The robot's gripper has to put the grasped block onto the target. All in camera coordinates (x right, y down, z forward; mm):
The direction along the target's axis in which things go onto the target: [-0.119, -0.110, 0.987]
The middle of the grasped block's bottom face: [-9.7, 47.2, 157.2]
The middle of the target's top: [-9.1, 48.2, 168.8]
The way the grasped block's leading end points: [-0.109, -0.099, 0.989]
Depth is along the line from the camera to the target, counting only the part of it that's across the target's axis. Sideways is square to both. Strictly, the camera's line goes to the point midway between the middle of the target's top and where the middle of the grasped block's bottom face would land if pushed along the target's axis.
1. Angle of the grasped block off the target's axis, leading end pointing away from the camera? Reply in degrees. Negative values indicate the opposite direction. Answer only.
0.7
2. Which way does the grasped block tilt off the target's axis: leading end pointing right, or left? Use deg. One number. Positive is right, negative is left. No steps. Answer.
0.5
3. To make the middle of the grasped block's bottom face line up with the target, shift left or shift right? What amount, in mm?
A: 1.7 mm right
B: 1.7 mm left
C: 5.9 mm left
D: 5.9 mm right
A
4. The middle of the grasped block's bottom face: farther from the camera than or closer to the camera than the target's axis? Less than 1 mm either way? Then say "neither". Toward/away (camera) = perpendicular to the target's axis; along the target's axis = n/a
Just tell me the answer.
Closer
